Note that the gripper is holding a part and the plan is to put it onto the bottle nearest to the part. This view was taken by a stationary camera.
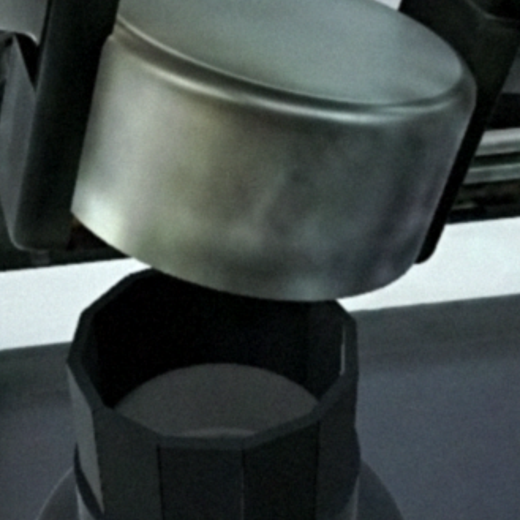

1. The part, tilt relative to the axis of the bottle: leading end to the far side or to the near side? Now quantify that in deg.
Near side, 5°
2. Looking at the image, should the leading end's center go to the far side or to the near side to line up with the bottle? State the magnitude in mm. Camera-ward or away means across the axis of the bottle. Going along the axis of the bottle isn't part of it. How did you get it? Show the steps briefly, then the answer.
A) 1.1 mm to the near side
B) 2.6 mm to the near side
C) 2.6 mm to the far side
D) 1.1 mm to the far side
Leading end at [238, 190], bottle at [215, 340]
Gap along the axis ≈ 28.4 mm
Pushed straight on, it lands at [240, 351]
Its miss has a component of 11.7 px to the near side
Scale that way ≈ 4.49 px/mm
Offset = 11.7 / 4.49 = 2.6 mm
Answer: C
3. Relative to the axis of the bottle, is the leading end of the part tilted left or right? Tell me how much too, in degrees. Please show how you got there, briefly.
Leading end at [238, 190]
20 mm back along its center line: [275, 51]
If it were straight, that would be at [236, 53]
The difference has a component of 38.8 px right
At about 8.15 px/mm, that's 38.8 / 8.15 = 4.8 mm
Its tail end leans asin(4.8 / 20) = 14° that way, so its leading end points left
Answer: Left, 14°
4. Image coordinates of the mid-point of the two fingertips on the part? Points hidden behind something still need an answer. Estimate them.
[209, 236]
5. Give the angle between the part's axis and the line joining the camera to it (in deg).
63°
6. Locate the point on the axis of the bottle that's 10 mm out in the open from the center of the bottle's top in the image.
[213, 288]
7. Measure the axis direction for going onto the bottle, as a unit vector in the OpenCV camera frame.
[0.01, 0.83, 0.56]
